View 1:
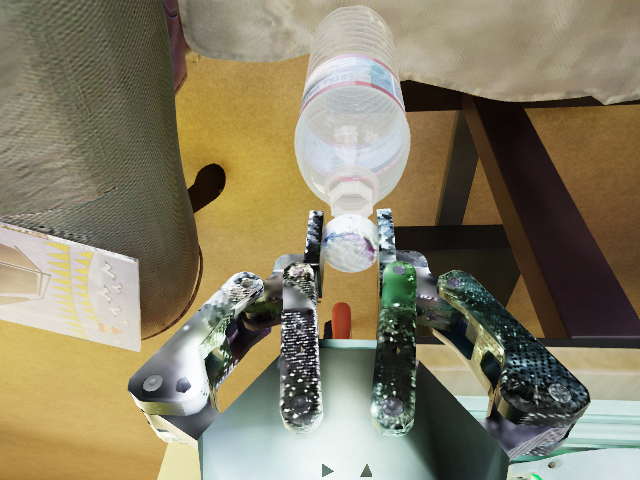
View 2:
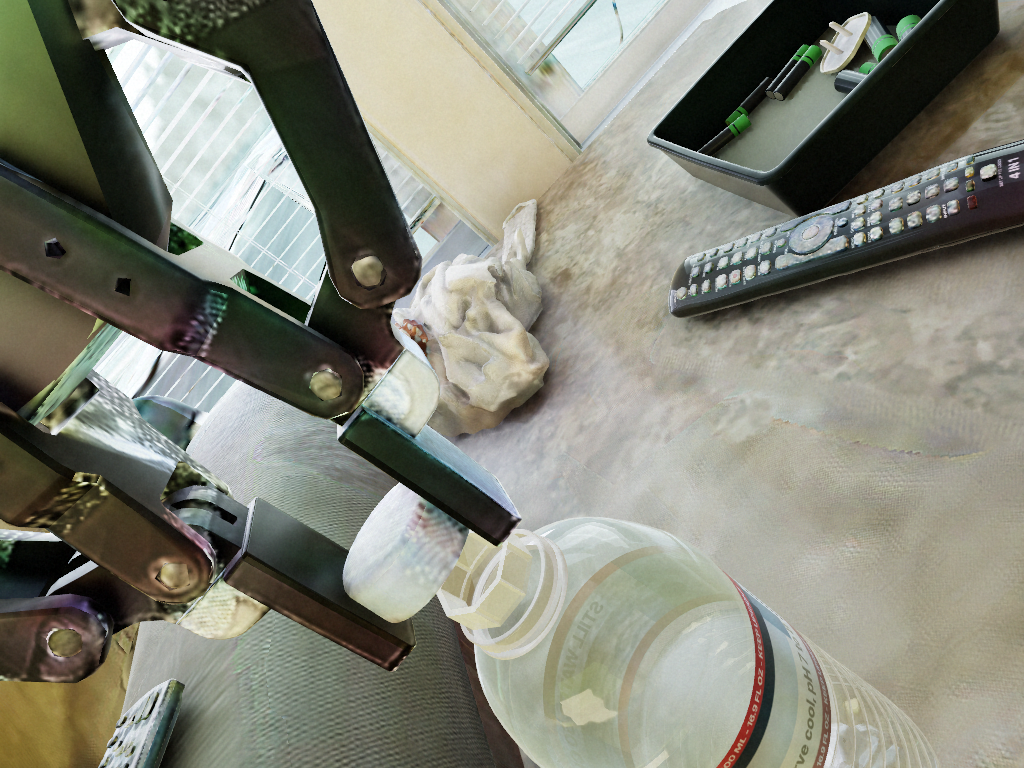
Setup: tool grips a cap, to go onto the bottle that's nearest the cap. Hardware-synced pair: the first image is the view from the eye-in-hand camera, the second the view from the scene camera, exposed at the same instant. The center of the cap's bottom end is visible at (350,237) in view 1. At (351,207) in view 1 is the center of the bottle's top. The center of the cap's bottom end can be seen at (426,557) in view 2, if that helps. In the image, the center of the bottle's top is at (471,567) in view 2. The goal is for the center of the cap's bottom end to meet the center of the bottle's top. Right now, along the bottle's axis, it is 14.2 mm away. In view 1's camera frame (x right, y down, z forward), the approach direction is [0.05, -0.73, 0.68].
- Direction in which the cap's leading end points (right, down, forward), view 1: [0.07, -0.60, 0.79]
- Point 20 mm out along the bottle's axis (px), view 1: (351,237)
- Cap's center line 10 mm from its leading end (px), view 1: (350,251)
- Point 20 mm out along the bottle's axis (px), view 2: (398,526)
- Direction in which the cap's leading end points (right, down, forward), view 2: [0.73, 0.59, 0.34]
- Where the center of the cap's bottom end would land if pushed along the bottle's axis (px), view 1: (351,216)
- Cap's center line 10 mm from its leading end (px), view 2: (385,531)
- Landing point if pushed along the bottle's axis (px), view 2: (478,586)
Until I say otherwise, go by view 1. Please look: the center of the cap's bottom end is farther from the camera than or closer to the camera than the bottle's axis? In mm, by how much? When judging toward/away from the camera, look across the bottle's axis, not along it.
Farther, 6.0 mm
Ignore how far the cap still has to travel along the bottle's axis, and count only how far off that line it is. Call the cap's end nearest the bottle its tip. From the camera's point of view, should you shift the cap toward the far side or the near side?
The near side
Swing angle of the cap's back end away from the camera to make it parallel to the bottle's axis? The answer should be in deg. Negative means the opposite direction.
10
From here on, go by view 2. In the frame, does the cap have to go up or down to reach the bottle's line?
It has to go up in the frame.
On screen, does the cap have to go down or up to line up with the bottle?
Up
